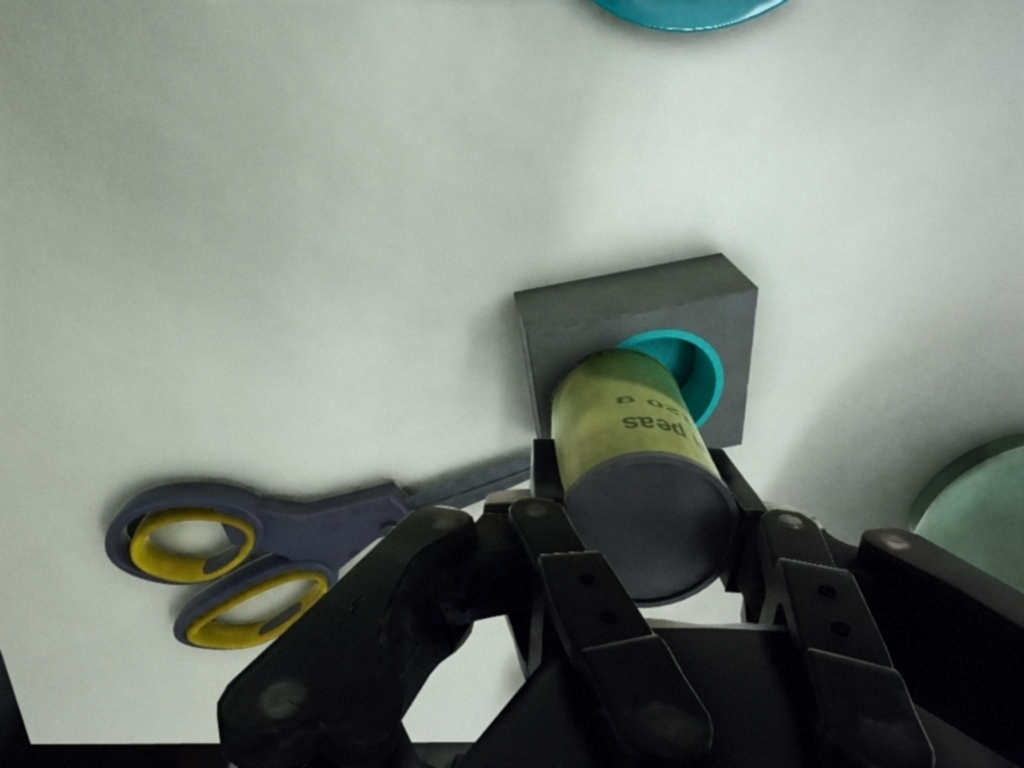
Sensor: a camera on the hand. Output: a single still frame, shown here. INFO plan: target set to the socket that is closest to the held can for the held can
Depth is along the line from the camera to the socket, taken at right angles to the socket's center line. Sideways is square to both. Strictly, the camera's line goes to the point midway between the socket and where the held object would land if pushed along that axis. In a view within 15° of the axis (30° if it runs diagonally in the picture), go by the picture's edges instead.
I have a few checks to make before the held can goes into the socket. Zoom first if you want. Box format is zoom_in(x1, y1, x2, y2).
zoom_in(390, 250, 820, 680)
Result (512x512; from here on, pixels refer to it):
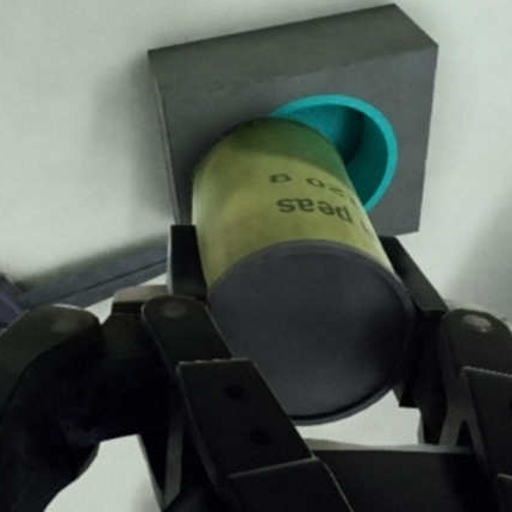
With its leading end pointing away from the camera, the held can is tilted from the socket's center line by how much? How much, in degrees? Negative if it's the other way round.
13
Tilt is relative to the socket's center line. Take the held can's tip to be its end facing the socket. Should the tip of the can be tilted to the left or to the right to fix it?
The tip should be tilted to the left.
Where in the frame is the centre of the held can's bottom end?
(268, 191)
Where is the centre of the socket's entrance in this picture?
(312, 172)
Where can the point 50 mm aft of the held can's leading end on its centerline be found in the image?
(298, 303)
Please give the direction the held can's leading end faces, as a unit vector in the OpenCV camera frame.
[0.03, -0.43, 0.90]
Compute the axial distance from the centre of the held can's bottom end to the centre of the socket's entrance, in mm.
5 mm
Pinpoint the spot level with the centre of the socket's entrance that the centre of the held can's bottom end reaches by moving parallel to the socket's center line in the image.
(263, 179)
